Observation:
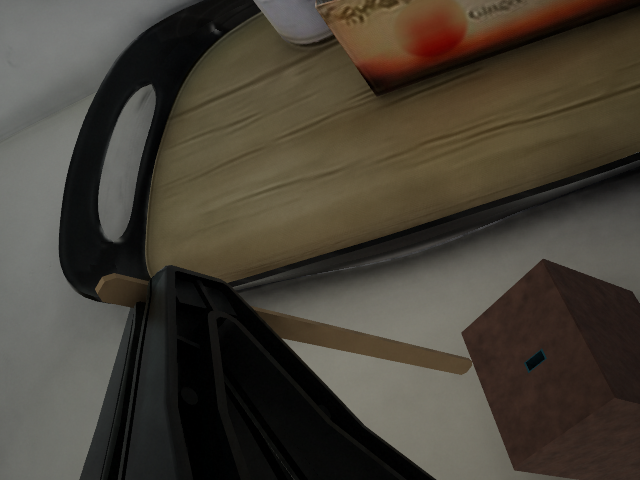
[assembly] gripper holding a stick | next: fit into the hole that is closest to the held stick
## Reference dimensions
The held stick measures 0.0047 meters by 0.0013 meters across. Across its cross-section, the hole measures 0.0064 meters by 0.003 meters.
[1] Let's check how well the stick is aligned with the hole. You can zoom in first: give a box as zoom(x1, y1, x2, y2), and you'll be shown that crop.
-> zoom(310, 210, 580, 480)
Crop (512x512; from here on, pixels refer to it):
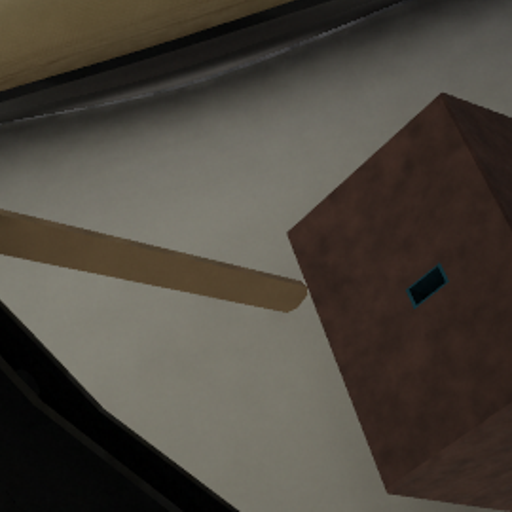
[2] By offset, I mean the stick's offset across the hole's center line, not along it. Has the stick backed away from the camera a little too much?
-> No
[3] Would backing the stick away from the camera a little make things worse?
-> No
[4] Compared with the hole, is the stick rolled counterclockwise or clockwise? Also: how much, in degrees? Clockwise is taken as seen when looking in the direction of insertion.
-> 18° counterclockwise
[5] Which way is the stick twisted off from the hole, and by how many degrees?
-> Counterclockwise, 18°
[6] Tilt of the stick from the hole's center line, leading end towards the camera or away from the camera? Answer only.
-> away
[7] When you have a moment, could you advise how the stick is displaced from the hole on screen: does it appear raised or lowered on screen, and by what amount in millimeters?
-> Lowered, 6.2 mm
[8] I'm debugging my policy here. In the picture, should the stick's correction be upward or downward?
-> Upward
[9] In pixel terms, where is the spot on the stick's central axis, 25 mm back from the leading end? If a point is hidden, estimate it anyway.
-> (196, 275)
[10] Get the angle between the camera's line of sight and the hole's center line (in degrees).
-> 42
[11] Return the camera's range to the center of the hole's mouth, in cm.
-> 21.3 cm
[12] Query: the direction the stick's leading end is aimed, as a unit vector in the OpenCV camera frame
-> [0.67, 0.24, 0.70]
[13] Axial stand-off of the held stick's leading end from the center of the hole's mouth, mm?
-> 28.5 mm
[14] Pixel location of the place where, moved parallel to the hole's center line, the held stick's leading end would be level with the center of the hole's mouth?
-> (438, 331)
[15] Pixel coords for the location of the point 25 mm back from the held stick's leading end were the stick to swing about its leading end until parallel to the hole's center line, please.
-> (159, 264)
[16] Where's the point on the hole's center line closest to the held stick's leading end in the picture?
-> (290, 250)
